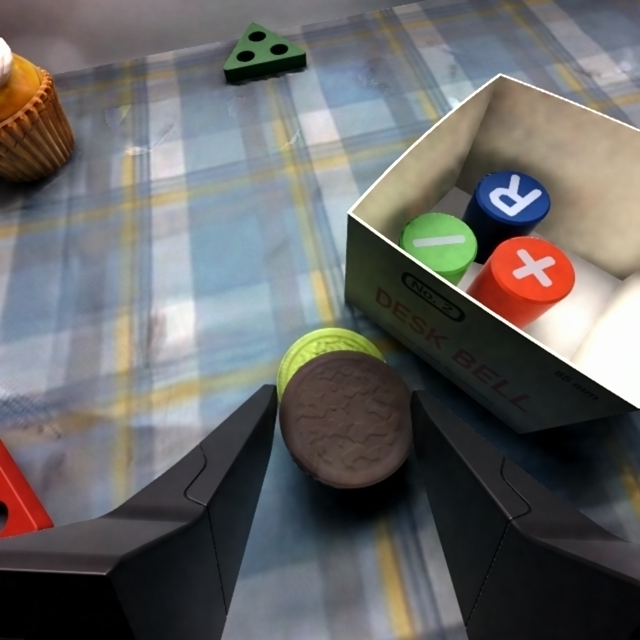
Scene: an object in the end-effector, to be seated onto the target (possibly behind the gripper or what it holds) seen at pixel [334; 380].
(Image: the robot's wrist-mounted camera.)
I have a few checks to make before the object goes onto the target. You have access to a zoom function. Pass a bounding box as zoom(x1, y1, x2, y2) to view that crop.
zoom(160, 240, 540, 620)
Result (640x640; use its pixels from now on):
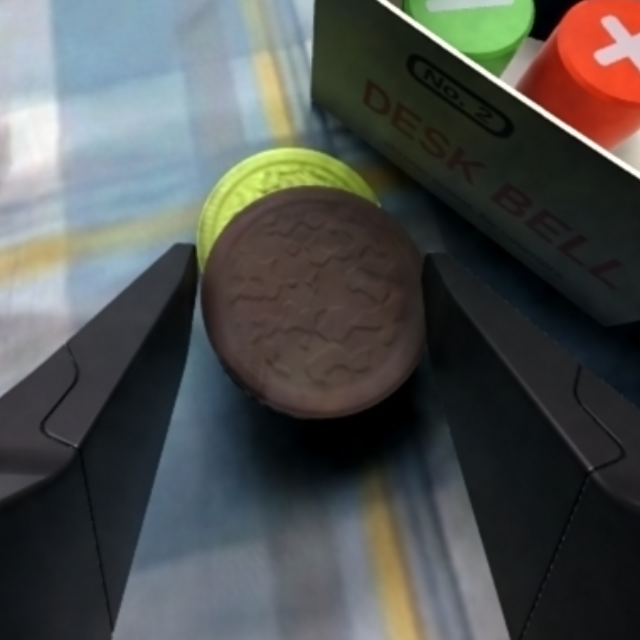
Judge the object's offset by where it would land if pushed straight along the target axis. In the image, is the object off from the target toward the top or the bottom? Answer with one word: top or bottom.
bottom
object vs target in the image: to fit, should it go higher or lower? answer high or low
high
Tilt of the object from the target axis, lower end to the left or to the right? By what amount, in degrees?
Left, 2 deg
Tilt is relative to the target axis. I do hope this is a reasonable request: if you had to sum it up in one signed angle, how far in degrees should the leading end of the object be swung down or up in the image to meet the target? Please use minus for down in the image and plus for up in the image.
+7°
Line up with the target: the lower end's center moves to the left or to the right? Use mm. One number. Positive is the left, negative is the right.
4
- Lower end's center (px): (314, 297)
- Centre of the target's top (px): (293, 236)
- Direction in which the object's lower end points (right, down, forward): [0.01, 0.51, 0.86]
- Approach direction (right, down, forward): [0.05, 0.41, 0.91]
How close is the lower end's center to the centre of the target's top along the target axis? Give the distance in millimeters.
Unclear when looking along the axis: probably 3 to 18 mm. A look from the side would help.
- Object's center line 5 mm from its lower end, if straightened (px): (314, 293)
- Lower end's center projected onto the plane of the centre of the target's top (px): (312, 304)
